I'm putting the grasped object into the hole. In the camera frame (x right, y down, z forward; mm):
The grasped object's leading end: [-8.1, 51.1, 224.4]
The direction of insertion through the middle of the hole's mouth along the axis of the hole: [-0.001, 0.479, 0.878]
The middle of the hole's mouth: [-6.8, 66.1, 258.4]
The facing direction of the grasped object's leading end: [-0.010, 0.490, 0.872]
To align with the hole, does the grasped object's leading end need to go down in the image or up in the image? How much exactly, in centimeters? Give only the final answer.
0.3 cm up

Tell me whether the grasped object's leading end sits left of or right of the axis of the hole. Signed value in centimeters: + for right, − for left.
-0.1

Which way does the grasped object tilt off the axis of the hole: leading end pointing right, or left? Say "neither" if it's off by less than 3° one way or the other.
neither

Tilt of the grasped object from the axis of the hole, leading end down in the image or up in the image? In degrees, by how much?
1° down
